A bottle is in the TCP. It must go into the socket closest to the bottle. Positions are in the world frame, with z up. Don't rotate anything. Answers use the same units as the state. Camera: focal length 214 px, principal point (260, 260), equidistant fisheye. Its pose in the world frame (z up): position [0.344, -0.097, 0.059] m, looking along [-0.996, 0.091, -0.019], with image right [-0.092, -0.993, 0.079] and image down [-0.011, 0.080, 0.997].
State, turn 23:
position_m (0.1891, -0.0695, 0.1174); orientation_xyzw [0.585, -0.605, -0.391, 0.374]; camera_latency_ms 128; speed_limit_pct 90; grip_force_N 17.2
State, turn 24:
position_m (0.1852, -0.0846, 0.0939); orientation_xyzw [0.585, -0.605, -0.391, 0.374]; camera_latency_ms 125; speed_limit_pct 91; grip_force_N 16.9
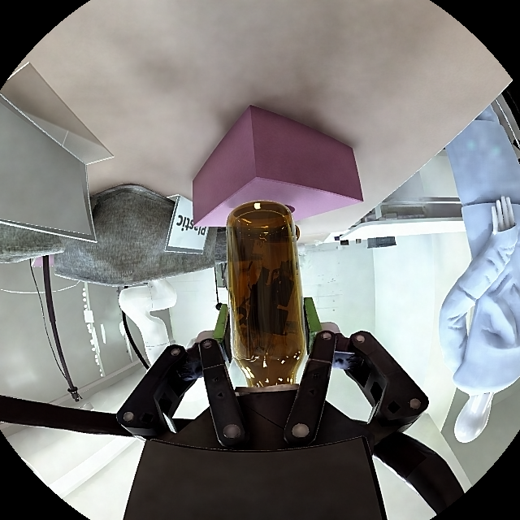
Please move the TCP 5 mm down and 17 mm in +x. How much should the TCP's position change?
(0.0170, 0.0000, -0.0050)
